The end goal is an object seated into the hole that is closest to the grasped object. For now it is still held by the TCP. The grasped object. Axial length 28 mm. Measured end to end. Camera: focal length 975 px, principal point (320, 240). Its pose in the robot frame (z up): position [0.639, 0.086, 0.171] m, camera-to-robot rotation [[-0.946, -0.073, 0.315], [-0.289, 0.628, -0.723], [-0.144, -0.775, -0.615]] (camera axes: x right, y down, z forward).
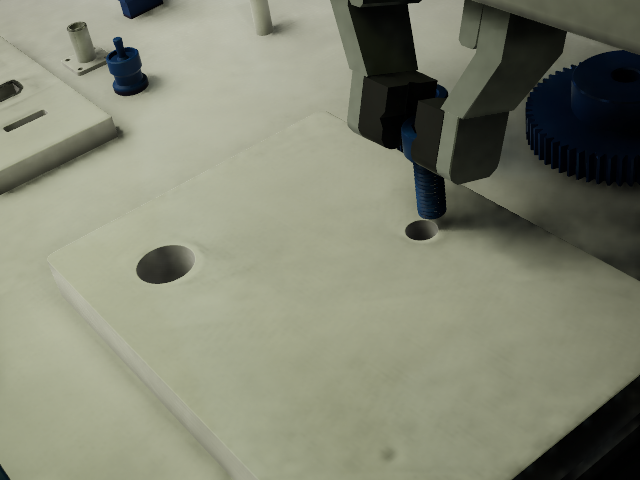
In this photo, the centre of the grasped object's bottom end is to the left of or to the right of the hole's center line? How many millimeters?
3.4 mm right
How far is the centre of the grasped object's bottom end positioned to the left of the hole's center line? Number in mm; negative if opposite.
-3.4
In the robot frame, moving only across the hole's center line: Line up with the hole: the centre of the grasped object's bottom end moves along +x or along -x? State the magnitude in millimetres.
2.5 mm +x
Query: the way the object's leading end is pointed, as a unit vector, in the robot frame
[0.01, -0.01, -1.00]
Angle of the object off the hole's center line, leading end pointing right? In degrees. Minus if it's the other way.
0
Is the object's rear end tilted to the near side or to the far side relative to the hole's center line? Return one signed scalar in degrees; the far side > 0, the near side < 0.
0
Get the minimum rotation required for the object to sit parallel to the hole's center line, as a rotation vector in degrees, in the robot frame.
[0, 0, 0]
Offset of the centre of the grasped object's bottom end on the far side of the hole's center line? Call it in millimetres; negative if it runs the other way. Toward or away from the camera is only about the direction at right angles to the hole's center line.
2.6
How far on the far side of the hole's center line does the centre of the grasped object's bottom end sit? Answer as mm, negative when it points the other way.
2.6
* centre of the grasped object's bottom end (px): (432, 210)
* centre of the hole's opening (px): (421, 229)
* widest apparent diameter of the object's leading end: 29 px
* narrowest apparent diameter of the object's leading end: 18 px
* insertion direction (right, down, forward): [0.14, 0.78, 0.62]
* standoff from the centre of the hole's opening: 4.3 mm
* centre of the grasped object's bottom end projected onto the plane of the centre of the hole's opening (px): (433, 222)
